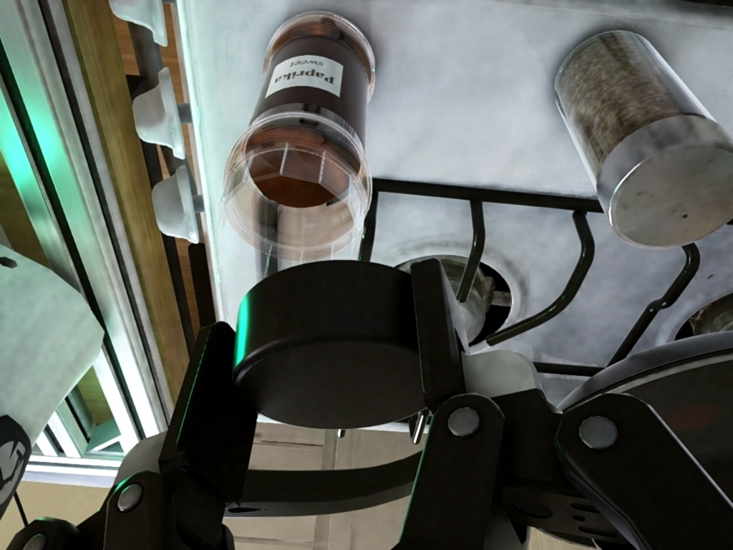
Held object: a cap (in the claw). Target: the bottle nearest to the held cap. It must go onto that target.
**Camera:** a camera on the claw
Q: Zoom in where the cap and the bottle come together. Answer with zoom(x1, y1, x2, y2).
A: zoom(150, 0, 590, 440)
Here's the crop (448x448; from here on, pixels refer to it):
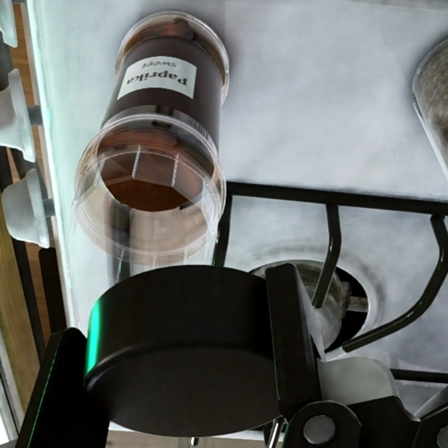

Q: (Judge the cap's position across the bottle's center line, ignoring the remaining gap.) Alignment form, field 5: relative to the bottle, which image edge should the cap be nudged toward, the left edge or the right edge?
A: Left edge

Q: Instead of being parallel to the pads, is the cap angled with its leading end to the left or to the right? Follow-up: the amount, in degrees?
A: 2.0 deg right

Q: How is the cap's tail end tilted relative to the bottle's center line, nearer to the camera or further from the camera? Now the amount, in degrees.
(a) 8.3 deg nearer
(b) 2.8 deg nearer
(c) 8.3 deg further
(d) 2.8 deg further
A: c

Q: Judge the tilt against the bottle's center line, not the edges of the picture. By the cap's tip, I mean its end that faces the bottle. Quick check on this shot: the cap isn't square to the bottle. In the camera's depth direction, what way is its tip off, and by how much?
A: Toward the camera, 8.3°

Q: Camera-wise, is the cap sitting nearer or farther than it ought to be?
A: nearer
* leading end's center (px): (193, 326)
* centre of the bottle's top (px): (141, 237)
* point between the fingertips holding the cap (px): (182, 317)
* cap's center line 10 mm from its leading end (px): (194, 363)
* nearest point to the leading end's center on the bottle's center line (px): (123, 333)
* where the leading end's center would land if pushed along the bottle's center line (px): (200, 230)
